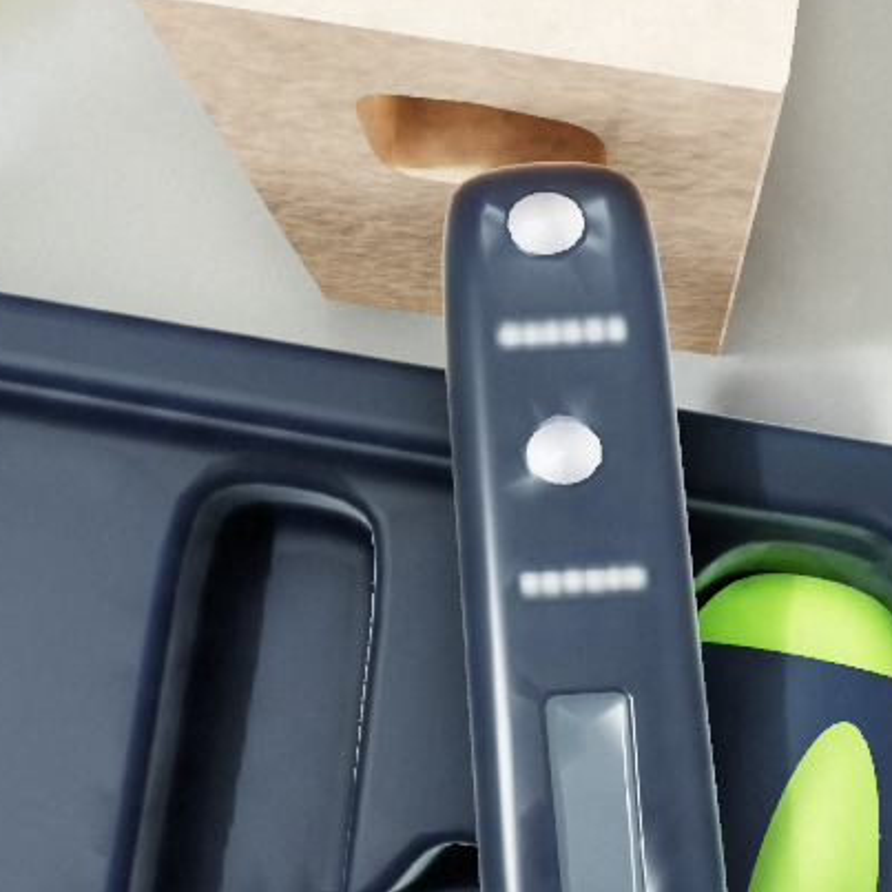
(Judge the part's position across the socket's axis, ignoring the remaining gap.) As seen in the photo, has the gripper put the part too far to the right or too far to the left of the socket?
It has put it too far to the right.
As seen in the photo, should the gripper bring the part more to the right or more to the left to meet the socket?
It should bring it more to the left.
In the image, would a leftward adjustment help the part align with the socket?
Yes
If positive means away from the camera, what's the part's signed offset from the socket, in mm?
-5 mm
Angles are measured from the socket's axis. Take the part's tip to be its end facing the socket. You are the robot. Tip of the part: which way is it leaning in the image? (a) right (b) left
b
